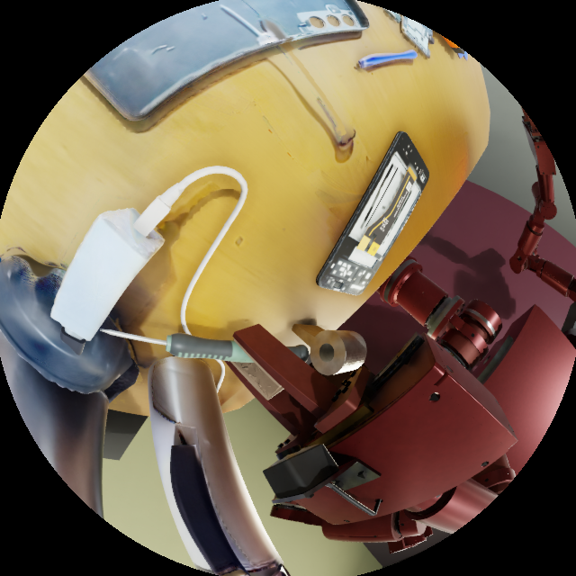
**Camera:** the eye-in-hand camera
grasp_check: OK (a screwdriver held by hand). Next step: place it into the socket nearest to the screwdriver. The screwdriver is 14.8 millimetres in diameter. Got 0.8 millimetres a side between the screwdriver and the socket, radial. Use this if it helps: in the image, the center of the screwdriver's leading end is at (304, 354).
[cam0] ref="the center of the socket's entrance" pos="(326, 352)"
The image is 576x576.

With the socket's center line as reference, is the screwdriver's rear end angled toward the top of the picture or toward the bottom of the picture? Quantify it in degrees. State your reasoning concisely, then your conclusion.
Leading end at (304, 354)
50 mm back along its center line: (244, 351)
If it were straight, that would be at (245, 355)
The difference has a component of 3.8 px toward the top of the picture
At about 1.61 px/mm, that's 3.8 / 1.61 = 2.4 mm
Its rear end leans asin(2.4 / 50) = 3° that way, so its leading end points toward the bottom of the picture
=> 3° up

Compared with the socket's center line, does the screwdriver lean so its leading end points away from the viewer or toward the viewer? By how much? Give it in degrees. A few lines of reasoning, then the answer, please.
Leading end at (304, 354)
50 mm back along its center line: (244, 351)
If it were straight, that would be at (245, 355)
The difference has a component of 1.1 px away from the viewer
At about 0.77 px/mm, that's 1.1 / 0.77 = 1.4 mm
Its rear end leans asin(1.4 / 50) = 2° that way, so its leading end points toward the viewer
=> 2° toward

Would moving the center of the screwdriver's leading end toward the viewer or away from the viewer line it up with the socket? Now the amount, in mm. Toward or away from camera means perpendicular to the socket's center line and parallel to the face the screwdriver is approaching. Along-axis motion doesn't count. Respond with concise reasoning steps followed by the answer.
Leading end at (304, 354), socket at (326, 352)
Gap along the axis ≈ 26.6 mm
Pushed straight in, it lands at (326, 352)
Its miss has a component of 0.2 px away from the viewer
Scale that way ≈ 0.91 px/mm
Offset = 0.2 / 0.91 = 0.2 mm
=> 0.2 mm toward

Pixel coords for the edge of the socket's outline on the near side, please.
(334, 352)

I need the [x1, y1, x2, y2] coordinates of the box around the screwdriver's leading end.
[298, 345, 310, 363]

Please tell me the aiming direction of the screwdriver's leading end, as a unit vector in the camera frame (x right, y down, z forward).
[0.78, 0.22, 0.58]

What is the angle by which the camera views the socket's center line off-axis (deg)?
39

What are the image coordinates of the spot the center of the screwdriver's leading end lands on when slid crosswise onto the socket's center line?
(304, 354)
